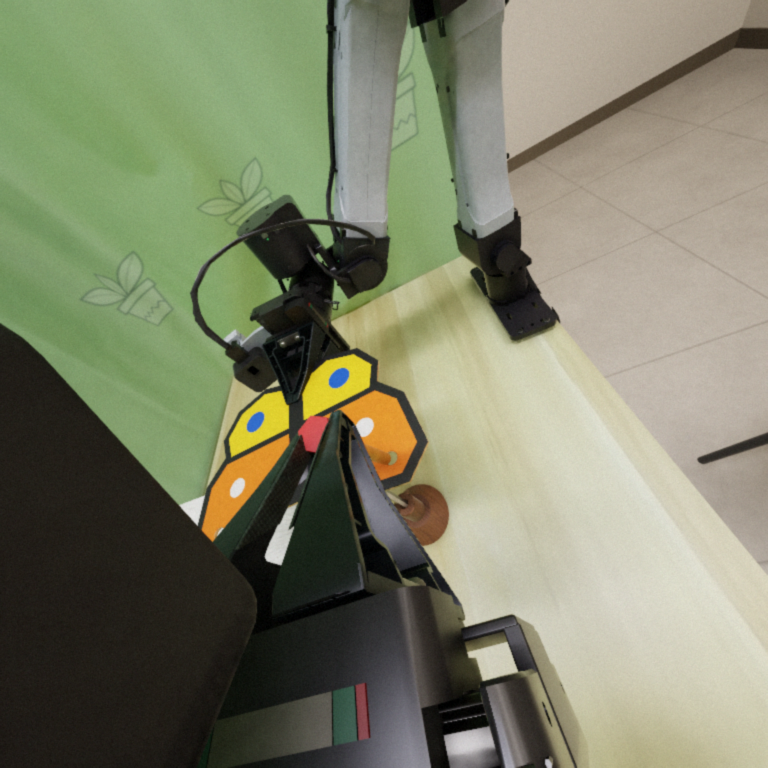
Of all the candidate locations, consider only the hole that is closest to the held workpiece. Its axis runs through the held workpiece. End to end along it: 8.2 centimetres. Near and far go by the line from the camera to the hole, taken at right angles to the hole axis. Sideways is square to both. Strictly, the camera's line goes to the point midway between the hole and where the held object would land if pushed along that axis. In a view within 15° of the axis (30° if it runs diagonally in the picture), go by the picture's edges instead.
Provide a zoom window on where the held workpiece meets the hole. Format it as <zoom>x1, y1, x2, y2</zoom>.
<zoom>350, 410, 450, 510</zoom>
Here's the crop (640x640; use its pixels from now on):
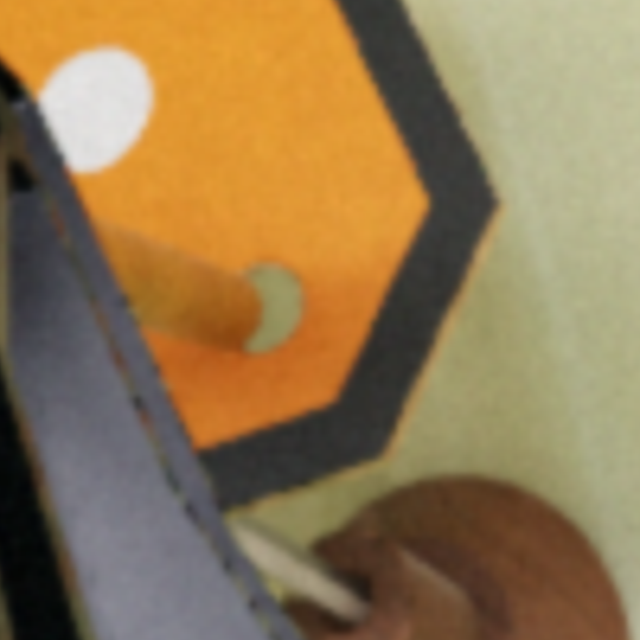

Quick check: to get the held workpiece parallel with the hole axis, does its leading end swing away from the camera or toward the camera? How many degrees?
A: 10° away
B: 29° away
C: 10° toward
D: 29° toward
C

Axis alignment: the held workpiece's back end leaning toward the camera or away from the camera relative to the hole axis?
toward

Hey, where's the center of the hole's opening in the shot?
(259, 306)

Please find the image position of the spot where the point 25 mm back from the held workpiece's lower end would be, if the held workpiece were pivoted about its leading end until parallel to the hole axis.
(119, 226)

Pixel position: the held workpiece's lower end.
(231, 313)

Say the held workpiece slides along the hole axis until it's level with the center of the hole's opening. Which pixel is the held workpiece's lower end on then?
(246, 325)

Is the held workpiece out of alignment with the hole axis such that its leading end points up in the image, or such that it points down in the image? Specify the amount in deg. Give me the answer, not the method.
up, 7°

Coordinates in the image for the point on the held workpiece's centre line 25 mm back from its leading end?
(131, 278)
